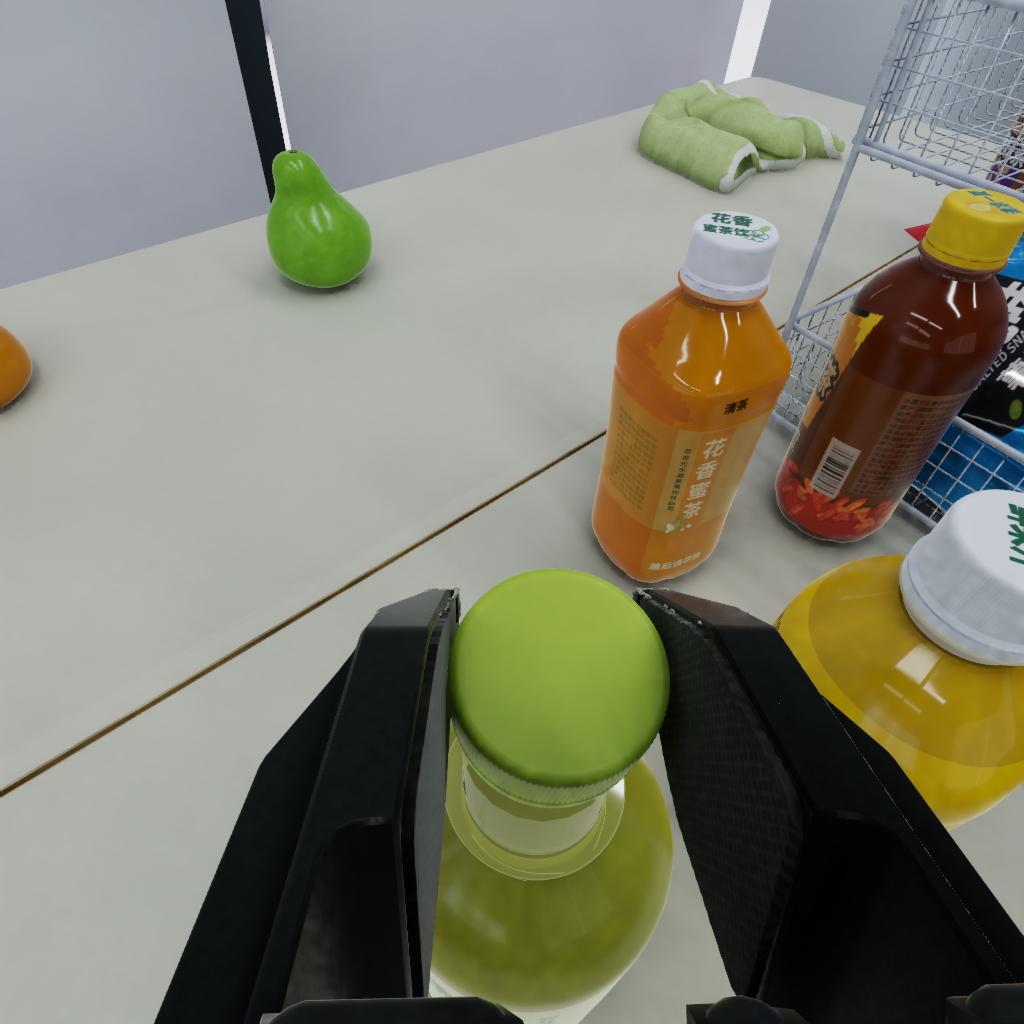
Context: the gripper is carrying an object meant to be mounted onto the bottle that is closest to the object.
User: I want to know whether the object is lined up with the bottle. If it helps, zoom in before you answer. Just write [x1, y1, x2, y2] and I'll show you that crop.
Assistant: [350, 570, 730, 950]
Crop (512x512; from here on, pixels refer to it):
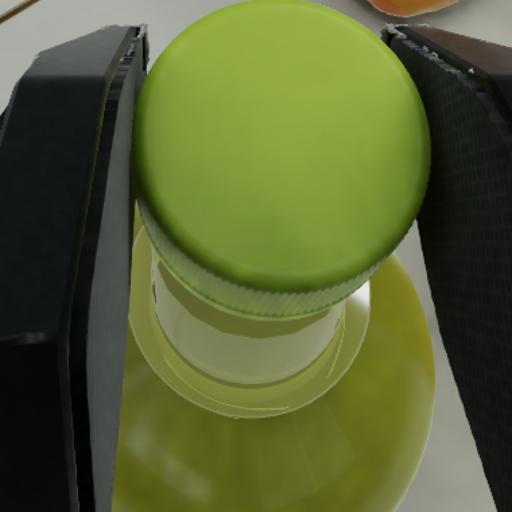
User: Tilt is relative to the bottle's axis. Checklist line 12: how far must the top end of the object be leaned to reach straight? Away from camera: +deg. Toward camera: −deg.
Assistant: 11°
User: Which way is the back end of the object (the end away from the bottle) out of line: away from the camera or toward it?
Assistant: Toward it
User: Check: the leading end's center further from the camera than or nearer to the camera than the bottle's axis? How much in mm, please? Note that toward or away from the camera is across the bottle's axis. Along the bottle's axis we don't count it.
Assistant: 3.2 mm further
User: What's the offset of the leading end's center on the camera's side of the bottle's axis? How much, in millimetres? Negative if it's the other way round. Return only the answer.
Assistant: -3.2
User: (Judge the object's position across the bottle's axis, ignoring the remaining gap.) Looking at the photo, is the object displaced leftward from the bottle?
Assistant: No
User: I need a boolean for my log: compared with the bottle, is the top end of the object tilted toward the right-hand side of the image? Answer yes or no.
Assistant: yes
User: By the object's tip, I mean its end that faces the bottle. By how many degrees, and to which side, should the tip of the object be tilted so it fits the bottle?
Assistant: 2° to the right
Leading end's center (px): (268, 179)
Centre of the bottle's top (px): (256, 227)
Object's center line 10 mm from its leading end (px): (275, 153)
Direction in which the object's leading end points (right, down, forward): [-0.03, 0.51, 0.86]
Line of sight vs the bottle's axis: 24°
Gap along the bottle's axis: 5.8 mm
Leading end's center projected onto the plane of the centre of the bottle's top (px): (265, 202)
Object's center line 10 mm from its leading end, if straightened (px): (274, 135)
